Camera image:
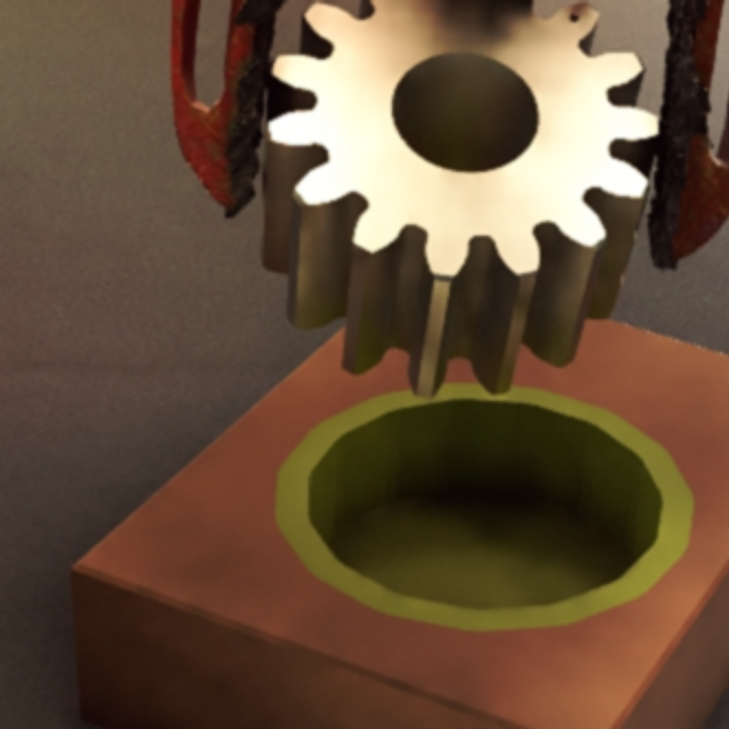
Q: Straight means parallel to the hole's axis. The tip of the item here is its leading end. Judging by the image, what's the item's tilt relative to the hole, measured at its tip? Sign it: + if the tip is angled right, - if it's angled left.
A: -4.1°

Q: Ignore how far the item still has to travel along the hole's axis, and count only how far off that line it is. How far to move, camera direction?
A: 6.5 mm away from the camera.

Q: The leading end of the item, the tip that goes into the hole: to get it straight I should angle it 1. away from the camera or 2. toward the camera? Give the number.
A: 2

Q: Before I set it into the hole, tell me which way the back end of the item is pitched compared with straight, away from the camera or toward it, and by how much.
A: Toward the camera by 27.3°

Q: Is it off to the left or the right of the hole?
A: left
